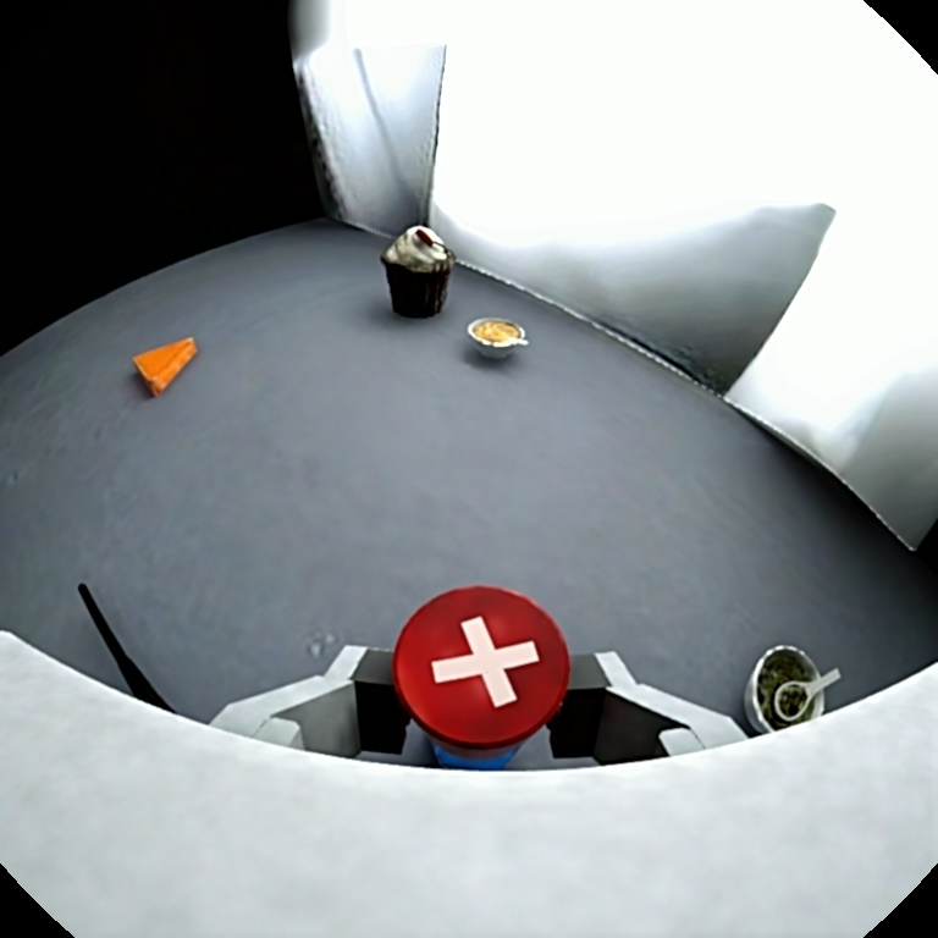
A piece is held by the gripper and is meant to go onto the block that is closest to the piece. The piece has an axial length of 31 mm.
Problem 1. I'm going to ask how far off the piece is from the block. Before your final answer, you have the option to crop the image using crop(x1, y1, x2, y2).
crop(380, 600, 590, 810)
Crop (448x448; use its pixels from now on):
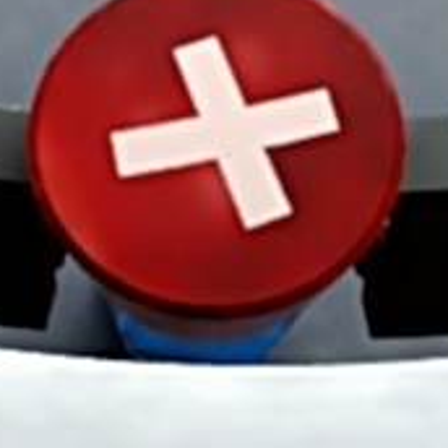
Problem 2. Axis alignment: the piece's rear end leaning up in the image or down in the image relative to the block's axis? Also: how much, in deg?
0.7 degrees up
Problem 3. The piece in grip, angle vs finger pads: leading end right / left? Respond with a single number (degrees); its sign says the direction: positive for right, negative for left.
0.0
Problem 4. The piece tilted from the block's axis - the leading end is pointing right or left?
right
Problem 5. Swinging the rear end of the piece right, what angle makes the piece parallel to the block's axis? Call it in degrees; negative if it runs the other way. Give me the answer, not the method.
+3.8
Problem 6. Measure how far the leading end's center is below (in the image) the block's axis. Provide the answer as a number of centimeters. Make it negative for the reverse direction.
-0.26
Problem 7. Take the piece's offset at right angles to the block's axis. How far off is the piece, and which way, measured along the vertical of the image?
2.6 mm toward the top
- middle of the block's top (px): [210, 265]
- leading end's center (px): [211, 209]
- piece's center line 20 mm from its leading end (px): [214, 164]
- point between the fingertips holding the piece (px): [212, 168]
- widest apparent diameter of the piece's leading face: 278 px
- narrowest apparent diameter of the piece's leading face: 258 px
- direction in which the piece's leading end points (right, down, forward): [0.00, 0.68, 0.73]
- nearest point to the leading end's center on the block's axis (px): [231, 231]
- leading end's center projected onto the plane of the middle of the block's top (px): [193, 248]
